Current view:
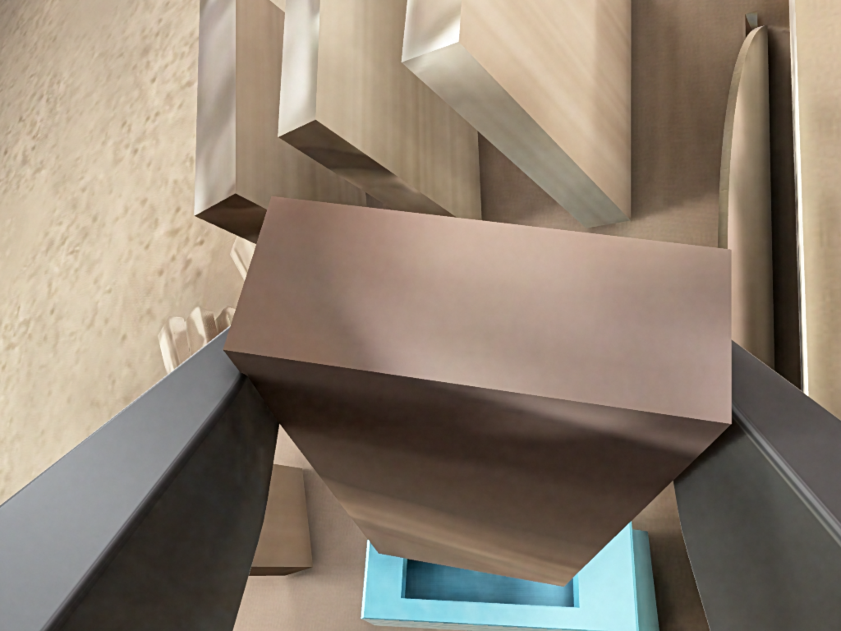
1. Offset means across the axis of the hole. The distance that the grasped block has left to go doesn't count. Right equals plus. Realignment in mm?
3.5 mm
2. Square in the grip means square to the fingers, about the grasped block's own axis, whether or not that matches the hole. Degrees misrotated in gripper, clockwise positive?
+8.3°
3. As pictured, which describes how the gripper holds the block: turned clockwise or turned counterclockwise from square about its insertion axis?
It's held turned clockwise from square.
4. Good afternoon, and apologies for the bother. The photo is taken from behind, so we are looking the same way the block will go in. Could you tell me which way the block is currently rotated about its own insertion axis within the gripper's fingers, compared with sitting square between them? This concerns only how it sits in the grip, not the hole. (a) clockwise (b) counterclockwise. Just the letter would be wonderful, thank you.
a
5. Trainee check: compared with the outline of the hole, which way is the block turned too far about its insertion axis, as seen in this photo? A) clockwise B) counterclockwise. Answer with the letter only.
A
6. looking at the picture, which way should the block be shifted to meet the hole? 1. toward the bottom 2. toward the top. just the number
1
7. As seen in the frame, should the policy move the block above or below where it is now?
Below
